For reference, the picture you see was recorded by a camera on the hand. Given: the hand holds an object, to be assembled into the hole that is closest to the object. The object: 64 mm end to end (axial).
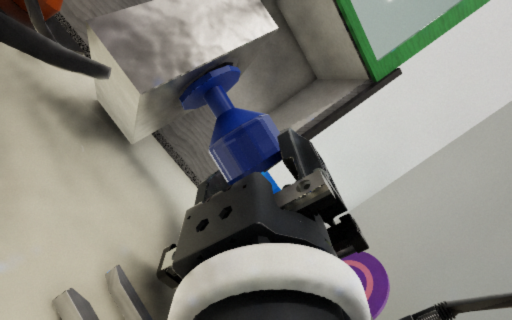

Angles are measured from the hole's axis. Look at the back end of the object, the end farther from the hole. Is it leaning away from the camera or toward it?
Toward it
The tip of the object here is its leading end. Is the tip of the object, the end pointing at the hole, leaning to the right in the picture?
Yes
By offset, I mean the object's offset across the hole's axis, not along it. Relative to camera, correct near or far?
Far
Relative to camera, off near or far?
Near
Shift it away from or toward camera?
Away
